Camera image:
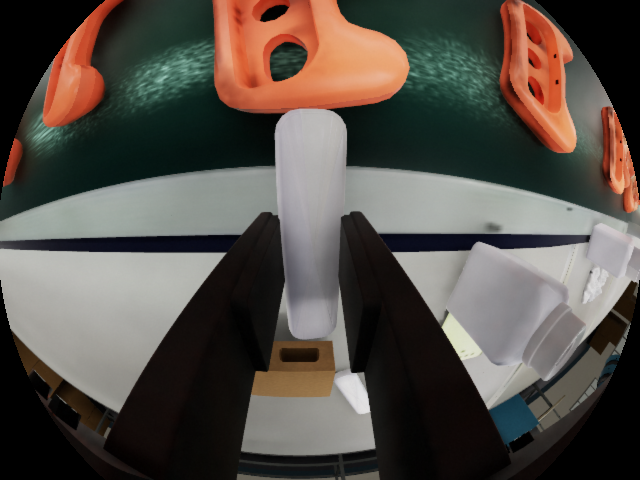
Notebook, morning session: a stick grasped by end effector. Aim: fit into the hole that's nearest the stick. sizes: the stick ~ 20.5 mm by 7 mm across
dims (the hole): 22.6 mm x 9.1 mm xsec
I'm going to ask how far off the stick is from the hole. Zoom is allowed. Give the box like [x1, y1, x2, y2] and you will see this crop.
[190, 200, 430, 440]
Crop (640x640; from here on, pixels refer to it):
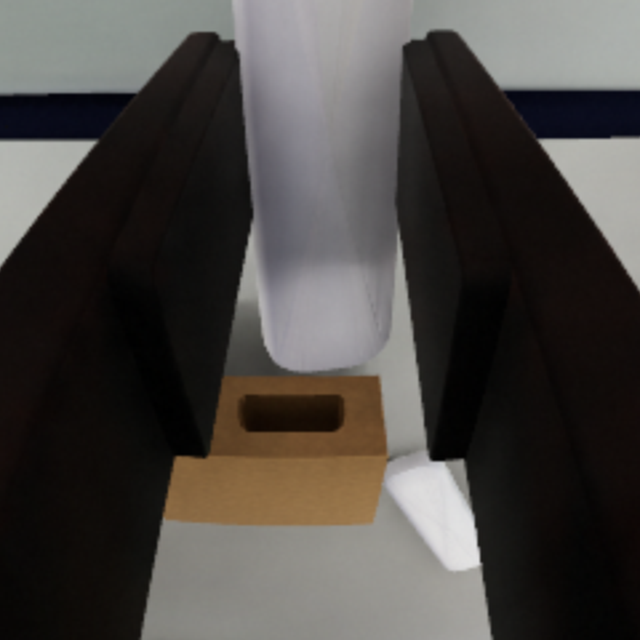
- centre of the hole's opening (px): [291, 413]
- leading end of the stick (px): [328, 359]
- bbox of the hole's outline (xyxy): [238, 394, 345, 432]
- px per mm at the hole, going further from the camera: 4.1
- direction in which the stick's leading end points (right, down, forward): [-0.01, 0.90, 0.44]
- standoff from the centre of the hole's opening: 29.3 mm
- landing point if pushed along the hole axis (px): [328, 432]
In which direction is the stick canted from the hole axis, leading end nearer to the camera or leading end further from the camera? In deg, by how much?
7.3 degrees nearer
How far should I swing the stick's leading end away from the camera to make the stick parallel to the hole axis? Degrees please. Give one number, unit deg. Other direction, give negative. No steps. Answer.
7.3
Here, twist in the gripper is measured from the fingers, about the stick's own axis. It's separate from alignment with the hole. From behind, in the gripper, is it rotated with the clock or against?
against
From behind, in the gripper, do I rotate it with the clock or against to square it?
with
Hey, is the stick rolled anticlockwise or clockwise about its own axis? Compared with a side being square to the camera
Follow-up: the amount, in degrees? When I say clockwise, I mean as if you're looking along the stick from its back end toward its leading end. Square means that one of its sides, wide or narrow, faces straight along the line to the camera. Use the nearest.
8.2 degrees anticlockwise
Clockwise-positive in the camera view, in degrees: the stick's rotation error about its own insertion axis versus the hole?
-7.4°
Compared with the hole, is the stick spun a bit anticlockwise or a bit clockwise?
anticlockwise
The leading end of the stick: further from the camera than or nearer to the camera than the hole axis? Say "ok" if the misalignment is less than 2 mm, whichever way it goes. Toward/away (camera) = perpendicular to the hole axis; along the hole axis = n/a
nearer
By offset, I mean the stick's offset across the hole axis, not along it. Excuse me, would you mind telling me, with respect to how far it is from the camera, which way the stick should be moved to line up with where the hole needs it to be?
Farther from the camera
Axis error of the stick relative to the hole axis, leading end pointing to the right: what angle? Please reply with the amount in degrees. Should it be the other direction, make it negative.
0.3
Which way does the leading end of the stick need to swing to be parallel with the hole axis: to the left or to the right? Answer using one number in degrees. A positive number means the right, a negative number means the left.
-0.3
